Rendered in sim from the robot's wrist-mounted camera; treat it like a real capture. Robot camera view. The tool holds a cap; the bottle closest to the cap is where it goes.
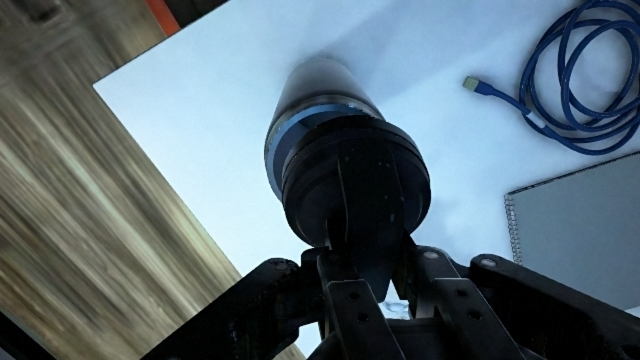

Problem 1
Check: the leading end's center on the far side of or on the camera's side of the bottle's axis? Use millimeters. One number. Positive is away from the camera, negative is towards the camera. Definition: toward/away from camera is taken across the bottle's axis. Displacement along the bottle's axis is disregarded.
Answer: -2.3
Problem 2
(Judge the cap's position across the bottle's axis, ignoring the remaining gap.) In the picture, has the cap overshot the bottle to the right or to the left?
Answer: It has overshot to the right.
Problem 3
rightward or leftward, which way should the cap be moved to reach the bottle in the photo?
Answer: leftward
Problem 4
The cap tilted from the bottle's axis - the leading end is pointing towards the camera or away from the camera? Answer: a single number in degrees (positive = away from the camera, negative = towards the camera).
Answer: -16
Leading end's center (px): (350, 168)
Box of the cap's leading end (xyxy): [289, 115, 411, 210]
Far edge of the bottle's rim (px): (341, 217)
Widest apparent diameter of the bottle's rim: 116 px
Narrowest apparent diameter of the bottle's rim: 106 px
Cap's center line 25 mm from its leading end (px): (355, 198)
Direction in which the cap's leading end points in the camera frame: [-0.05, -0.65, 0.76]
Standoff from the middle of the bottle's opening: 11.6 mm
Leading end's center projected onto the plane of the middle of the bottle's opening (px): (348, 160)
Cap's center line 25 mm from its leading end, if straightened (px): (355, 187)
